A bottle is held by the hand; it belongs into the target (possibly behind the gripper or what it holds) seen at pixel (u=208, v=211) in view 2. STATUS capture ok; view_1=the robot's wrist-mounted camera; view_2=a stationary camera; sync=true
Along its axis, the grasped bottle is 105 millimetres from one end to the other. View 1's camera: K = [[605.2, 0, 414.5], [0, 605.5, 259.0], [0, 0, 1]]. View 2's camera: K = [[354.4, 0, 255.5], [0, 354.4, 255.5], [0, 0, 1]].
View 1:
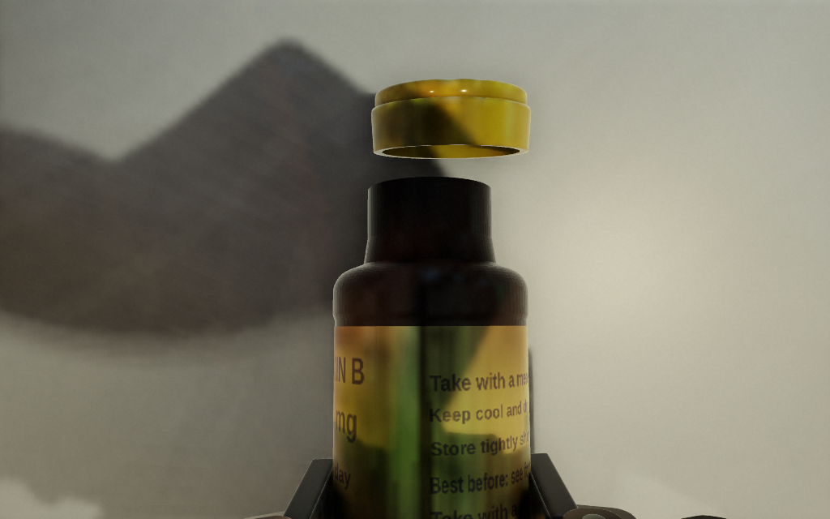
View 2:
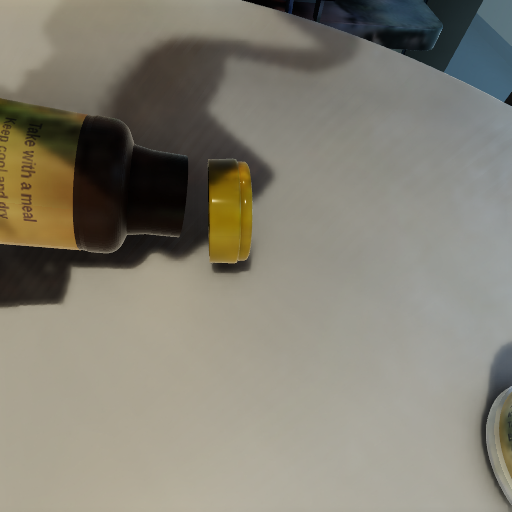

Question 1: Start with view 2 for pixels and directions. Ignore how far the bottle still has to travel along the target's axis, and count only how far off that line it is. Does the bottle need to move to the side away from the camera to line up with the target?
No
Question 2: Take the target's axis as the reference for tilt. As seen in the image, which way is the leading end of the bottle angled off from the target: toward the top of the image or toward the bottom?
bottom
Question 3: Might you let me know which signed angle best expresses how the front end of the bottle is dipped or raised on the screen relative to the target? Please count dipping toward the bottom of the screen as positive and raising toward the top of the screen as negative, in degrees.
+7°
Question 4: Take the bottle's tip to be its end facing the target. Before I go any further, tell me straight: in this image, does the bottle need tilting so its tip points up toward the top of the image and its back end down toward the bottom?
Yes
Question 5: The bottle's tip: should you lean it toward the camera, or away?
toward
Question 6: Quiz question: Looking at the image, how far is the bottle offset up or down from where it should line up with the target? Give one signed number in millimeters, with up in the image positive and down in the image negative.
+5.8 mm
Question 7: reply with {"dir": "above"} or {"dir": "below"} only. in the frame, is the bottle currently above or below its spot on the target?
{"dir": "above"}
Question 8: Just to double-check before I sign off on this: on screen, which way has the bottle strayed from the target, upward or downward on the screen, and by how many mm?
Upward, 5.8 mm
